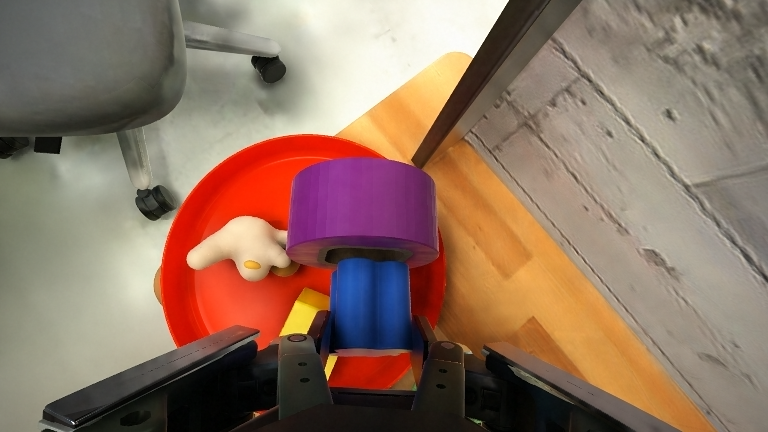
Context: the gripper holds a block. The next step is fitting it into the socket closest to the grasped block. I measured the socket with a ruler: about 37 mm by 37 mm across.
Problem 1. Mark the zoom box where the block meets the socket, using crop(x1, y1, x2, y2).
crop(270, 230, 430, 390)
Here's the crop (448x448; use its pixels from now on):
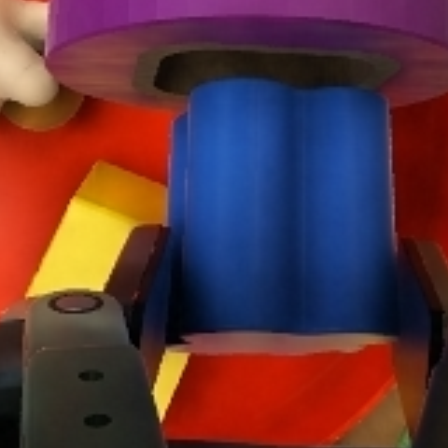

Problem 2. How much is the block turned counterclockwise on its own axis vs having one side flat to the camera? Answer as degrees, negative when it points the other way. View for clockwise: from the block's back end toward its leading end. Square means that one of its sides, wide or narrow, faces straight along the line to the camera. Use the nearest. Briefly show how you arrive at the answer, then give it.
Across its leading end, its midline runs from [180, 104] to [368, 120]
Square to the camera, that would run from [179, 113] to [374, 112]
So it's rolled about 16° clockwise
=> -16

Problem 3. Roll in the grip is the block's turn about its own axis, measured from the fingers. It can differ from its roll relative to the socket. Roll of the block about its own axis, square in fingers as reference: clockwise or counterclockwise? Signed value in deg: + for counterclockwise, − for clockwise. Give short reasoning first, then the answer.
Across its leading end, its midline runs from [180, 104] to [368, 120]
Square in the fingers, that would run from [179, 112] to [374, 113]
So it's rolled about 15° clockwise
=> -15

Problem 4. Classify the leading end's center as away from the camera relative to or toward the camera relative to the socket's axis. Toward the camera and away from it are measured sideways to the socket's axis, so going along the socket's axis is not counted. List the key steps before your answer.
Leading end at [277, 113], socket at [261, 77]
Gap along the axis ≈ 5.1 mm
Pushed straight in, it lands at [277, 85]
Its miss has a component of 7.6 px away from the camera
Scale that way ≈ 1.22 px/mm
Offset = 7.6 / 1.22 = 6.2 mm
=> Away

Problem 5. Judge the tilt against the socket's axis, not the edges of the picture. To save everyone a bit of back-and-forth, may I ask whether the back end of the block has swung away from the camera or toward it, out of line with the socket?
Toward

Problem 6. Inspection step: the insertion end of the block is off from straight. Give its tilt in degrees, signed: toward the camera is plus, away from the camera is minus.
-7°

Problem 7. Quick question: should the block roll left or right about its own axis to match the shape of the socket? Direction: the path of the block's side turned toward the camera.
Left

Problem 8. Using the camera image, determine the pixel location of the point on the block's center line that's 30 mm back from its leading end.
[277, 283]

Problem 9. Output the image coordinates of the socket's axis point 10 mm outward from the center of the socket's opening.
[260, 133]

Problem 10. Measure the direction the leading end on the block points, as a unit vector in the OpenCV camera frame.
[-0.02, -0.90, 0.44]

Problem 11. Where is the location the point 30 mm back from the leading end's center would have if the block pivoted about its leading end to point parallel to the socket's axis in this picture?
[275, 285]
